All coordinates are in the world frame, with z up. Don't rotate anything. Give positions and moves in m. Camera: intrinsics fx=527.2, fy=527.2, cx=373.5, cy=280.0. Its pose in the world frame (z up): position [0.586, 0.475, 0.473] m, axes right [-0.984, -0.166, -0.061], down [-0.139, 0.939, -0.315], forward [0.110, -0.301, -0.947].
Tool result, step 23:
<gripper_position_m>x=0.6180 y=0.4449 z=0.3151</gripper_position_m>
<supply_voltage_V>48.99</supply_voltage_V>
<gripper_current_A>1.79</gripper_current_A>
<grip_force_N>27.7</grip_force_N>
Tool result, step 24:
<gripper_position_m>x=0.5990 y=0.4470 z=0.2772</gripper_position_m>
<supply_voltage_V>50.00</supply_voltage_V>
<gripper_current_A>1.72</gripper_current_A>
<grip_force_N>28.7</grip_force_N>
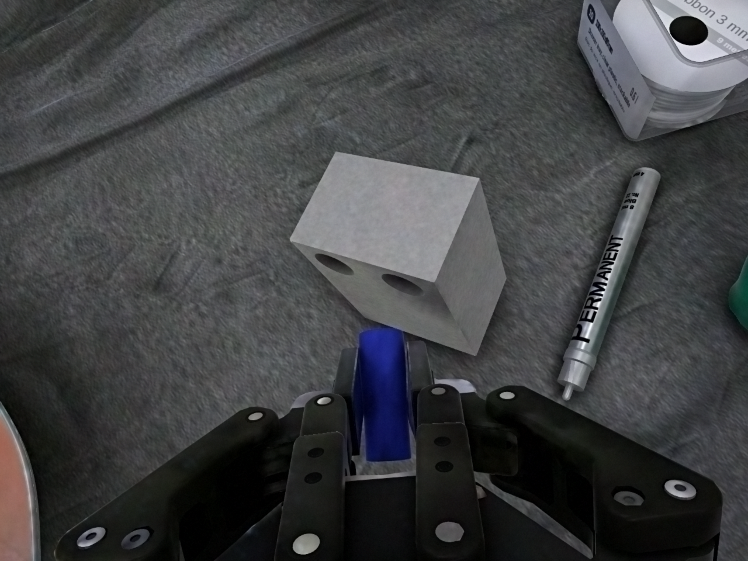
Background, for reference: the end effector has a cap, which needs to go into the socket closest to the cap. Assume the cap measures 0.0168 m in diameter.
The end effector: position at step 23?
x=0.6180 y=0.4449 z=0.3151
